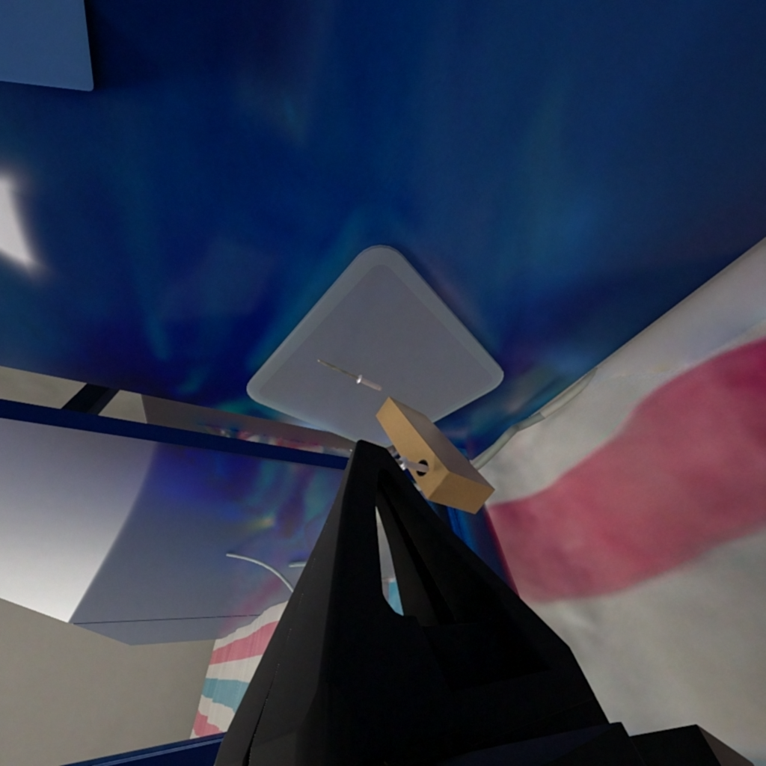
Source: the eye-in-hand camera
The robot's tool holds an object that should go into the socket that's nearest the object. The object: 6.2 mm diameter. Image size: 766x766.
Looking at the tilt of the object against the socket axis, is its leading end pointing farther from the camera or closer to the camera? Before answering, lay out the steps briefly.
Leading end at (427, 469)
30 mm back along its center line: (382, 457)
If it were straight, that would be at (380, 451)
The difference has a component of 3.2 px closer to the camera
At about 1.37 px/mm, that's 3.2 / 1.37 = 2.3 mm
Its tail end leans asin(2.3 / 30) = 4° that way, so its leading end points farther from the camera
Answer: Farther

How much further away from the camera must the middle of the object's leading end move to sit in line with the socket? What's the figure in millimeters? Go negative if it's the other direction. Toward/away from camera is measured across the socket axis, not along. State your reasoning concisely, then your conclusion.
Leading end at (427, 469), socket at (422, 467)
Gap along the axis ≈ 3.2 mm
Pushed straight in, it lands at (432, 471)
Its miss has a component of 10.7 px closer to the camera
Scale that way ≈ 1.46 px/mm
Offset = 10.7 / 1.46 = 7.3 mm
Answer: 7.3

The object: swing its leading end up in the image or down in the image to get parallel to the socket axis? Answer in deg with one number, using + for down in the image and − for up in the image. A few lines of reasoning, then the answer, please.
Leading end at (427, 469)
30 mm back along its center line: (382, 457)
If it were straight, that would be at (380, 451)
The difference has a component of 5.4 px down in the image
At about 2.42 px/mm, that's 5.4 / 2.42 = 2.2 mm
Its tail end leans asin(2.2 / 30) = 4° that way, so its leading end points up in the image
Answer: 4

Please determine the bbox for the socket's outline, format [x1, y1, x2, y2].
[417, 460, 427, 475]

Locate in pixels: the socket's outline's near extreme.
(426, 469)

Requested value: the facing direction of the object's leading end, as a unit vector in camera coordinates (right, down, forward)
[0.74, 0.35, 0.57]

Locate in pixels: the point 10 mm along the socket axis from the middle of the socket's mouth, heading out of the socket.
(408, 462)

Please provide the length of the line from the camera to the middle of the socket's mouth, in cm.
14.5 cm

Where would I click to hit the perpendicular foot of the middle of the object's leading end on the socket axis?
(417, 466)
